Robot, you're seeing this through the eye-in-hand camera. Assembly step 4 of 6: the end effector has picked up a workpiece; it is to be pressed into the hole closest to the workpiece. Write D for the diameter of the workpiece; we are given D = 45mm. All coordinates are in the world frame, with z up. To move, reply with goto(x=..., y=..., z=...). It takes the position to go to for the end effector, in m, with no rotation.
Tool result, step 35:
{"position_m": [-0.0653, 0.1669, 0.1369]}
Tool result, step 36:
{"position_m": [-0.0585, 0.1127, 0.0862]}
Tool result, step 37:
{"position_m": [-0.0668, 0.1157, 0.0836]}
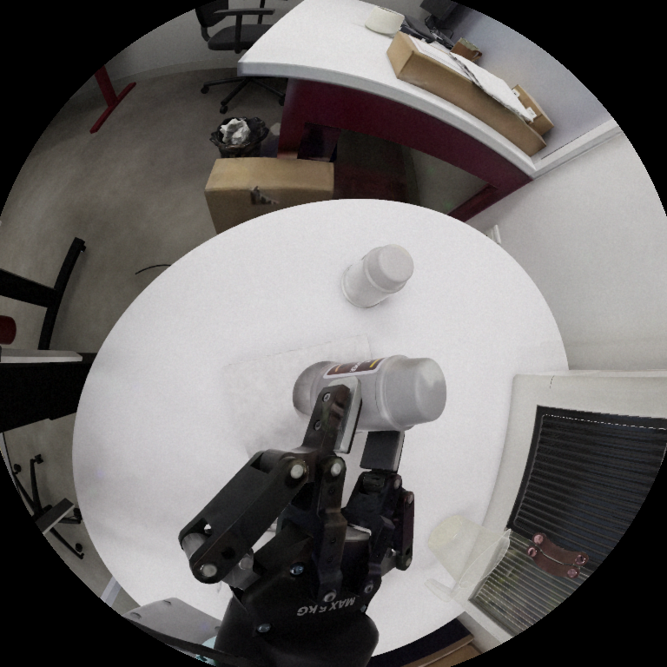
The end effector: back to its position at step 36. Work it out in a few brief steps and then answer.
Now at [-0.0668, 0.1157, 0.0836]
Move by [0.0083, -0.0030, 0.0026]
x: -0.0668 + 0.0083 = -0.0585
y: 0.1157 - 0.0030 = 0.1127
z: 0.0836 + 0.0026 = 0.0862
Answer: goto(x=-0.0585, y=0.1127, z=0.0862)

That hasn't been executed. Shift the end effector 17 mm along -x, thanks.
goto(x=-0.0838, y=0.1157, z=0.0836)
